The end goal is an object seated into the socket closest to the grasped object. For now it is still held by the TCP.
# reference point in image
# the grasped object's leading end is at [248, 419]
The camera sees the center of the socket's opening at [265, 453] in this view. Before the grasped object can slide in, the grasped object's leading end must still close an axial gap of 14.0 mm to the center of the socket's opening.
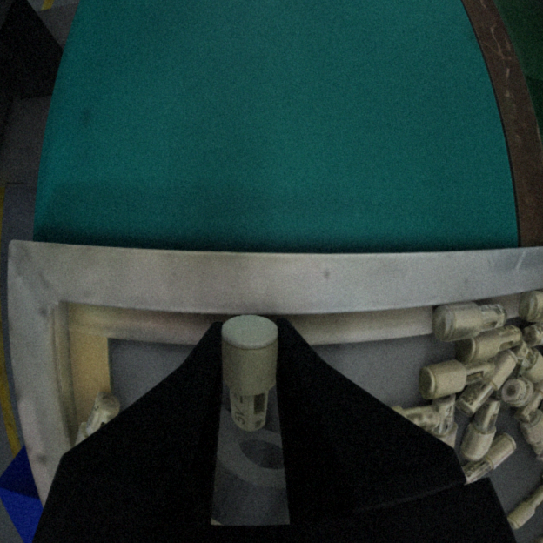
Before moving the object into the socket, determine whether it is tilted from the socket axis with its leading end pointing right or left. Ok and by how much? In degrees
Right, 12 degrees
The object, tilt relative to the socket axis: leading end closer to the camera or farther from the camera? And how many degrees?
Farther, 25 degrees
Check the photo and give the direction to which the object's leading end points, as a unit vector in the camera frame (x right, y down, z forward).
[-0.02, 0.98, 0.19]
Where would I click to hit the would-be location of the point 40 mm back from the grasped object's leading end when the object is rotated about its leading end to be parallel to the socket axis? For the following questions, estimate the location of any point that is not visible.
[283, 329]
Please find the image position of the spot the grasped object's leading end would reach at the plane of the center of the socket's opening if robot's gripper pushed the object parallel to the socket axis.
[236, 445]
